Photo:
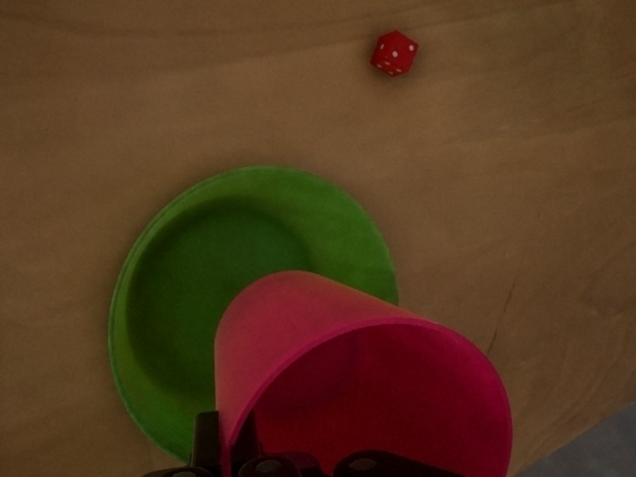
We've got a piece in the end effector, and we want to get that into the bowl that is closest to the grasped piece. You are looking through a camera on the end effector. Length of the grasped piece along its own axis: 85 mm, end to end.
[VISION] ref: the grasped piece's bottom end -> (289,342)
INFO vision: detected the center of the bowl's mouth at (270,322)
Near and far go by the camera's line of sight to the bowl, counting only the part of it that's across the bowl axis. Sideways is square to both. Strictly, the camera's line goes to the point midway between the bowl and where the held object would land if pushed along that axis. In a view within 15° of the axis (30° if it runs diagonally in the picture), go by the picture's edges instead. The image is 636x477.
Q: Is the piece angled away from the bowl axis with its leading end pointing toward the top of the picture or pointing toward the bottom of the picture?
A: Up

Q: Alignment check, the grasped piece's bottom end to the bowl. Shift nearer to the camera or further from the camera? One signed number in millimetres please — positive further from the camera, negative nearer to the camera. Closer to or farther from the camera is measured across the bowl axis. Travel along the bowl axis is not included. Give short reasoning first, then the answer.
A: Leading end at (289,342), bowl at (270,322)
Gap along the axis ≈ 8.6 mm
Pushed straight in, it lands at (280,337)
Its miss has a component of 16.1 px further from the camera
Scale that way ≈ 2.32 px/mm
Offset = 16.1 / 2.32 = 6.9 mm
Answer: -6.9

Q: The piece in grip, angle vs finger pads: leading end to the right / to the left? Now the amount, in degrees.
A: Left, 8°

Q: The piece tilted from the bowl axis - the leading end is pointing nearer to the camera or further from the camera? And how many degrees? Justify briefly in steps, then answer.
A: Leading end at (289,342)
50 mm back along its center line: (331,401)
If it were straight, that would be at (356,380)
The difference has a component of 10.1 px nearer to the camera
At about 2.77 px/mm, that's 10.1 / 2.77 = 3.6 mm
Its tail end leans asin(3.6 / 50) = 4° that way, so its leading end points further from the camera
Answer: Further, 4°

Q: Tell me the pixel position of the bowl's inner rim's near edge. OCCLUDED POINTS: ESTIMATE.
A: (135,248)

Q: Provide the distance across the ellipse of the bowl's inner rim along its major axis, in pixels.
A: 309 px

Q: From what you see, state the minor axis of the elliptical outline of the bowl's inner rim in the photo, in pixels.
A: 273 px

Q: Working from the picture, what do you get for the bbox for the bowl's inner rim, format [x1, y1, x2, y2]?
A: [114, 170, 396, 471]

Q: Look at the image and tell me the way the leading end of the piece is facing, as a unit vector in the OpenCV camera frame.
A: [-0.30, -0.19, 0.93]
